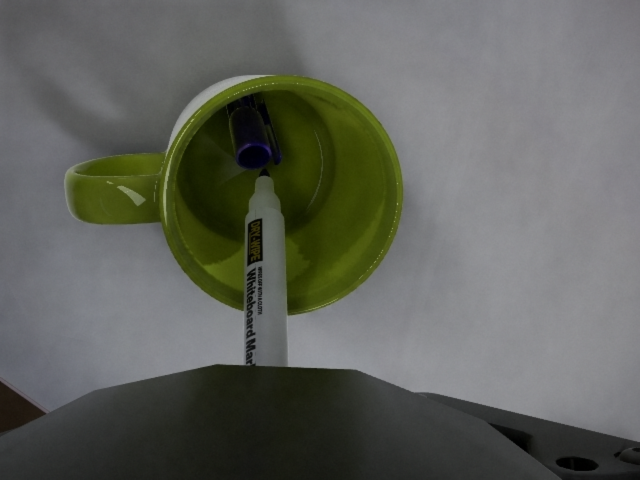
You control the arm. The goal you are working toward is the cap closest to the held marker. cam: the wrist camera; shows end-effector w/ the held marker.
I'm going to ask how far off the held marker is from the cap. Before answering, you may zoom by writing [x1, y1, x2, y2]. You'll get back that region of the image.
[200, 110, 310, 220]
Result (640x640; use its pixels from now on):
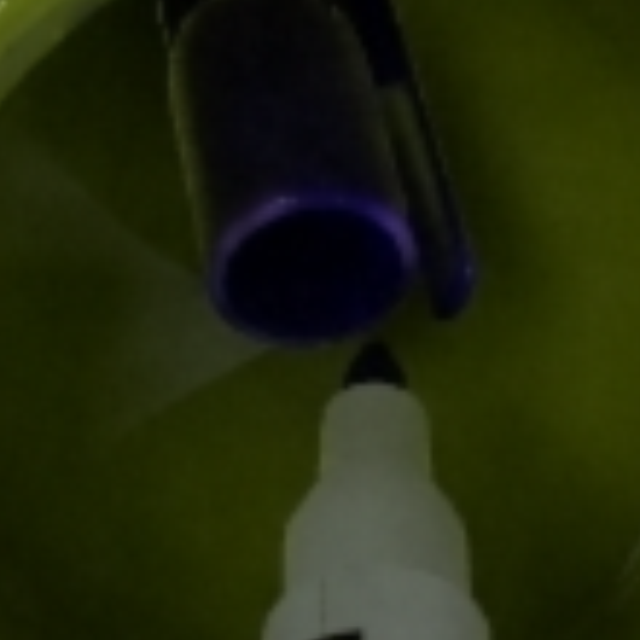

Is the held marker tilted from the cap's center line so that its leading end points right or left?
right

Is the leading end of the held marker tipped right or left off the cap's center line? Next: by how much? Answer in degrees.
right, 9°

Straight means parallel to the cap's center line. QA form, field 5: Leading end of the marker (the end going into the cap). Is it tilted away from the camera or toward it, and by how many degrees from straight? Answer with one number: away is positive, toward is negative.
4°

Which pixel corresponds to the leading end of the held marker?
(374, 346)

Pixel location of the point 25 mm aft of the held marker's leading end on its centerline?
(376, 603)

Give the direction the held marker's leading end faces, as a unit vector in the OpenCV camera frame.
[-0.07, -0.77, 0.64]

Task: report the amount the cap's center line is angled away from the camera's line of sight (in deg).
45°

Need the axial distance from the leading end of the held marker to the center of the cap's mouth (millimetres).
8 mm

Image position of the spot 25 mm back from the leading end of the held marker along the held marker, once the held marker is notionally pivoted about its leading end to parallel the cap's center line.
(437, 609)

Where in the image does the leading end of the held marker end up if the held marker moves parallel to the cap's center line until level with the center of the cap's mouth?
(355, 269)

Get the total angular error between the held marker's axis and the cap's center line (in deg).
10°
